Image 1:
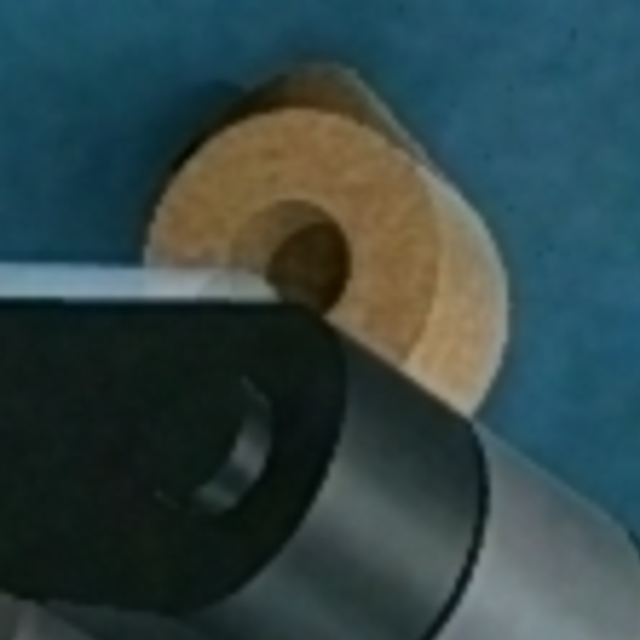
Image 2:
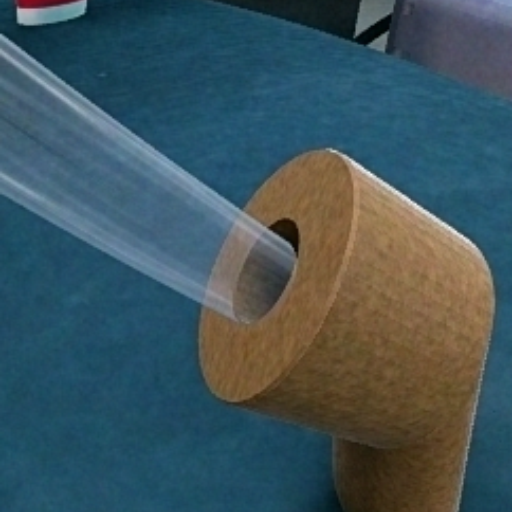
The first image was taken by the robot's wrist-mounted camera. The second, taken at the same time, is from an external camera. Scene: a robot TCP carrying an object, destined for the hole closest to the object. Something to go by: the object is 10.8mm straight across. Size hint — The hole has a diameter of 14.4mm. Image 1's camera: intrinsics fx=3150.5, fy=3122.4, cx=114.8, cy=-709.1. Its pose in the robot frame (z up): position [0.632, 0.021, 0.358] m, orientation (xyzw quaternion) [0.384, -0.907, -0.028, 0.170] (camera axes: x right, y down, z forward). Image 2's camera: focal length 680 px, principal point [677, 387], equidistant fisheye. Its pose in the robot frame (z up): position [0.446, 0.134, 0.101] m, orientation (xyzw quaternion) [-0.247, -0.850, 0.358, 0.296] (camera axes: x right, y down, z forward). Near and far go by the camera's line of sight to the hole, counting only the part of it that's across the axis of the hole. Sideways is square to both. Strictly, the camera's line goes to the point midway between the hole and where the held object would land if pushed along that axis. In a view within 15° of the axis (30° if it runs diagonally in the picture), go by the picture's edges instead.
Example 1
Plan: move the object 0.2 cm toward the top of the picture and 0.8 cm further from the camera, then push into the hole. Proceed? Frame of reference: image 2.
No. Tilt the object's tail end 4° toward the bottom of the picture and 10° further from the camera, pivoting on its leading end. Then make that move, and guide it straight in.
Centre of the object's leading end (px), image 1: [235, 320]
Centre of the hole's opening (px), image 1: [289, 264]
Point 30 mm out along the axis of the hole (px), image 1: [195, 204]
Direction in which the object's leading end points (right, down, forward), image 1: [0.38, 0.29, 0.88]
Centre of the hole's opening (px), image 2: [265, 269]
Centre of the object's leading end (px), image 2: [263, 282]
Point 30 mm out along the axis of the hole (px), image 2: [66, 170]
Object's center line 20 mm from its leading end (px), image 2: [135, 204]
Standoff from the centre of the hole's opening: 0.4 cm
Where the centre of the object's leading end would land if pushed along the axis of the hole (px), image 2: [286, 293]
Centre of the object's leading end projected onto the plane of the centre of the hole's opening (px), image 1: [247, 327]
